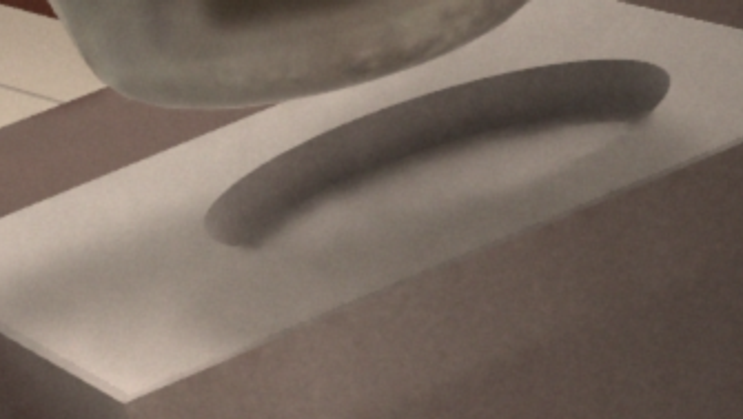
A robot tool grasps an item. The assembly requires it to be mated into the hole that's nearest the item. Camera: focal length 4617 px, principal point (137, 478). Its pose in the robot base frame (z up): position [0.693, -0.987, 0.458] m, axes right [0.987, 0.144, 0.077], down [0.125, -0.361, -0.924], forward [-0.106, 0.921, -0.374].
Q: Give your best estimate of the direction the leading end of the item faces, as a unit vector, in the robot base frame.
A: [0.33, -0.06, -0.94]
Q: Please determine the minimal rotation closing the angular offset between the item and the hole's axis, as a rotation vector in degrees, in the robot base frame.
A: [2, -4, 1]
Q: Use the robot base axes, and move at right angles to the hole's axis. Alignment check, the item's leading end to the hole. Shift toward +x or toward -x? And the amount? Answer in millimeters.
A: 10.3 mm +x
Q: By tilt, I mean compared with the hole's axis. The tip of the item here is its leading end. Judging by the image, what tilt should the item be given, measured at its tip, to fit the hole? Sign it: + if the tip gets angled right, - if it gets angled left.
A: 4.1°
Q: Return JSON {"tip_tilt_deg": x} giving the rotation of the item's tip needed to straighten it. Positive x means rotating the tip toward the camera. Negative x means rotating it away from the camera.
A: {"tip_tilt_deg": -1.7}
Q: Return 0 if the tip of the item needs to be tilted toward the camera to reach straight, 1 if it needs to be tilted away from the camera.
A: 1
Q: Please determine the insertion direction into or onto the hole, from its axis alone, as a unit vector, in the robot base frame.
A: [0.39, -0.02, -0.92]
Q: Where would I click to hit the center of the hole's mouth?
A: (433, 150)
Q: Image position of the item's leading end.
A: (335, 66)
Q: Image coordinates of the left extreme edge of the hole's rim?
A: (200, 227)
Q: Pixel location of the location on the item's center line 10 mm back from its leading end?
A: (321, 11)
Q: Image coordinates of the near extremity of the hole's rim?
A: (454, 209)
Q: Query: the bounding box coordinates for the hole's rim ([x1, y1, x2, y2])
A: [203, 59, 669, 247]
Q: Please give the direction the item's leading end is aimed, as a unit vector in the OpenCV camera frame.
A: [0.25, 0.93, 0.26]
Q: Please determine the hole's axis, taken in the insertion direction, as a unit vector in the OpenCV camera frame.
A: [0.32, 0.90, 0.29]
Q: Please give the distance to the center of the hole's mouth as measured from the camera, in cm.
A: 82.9 cm
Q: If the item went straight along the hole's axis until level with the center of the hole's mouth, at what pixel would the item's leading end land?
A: (371, 176)
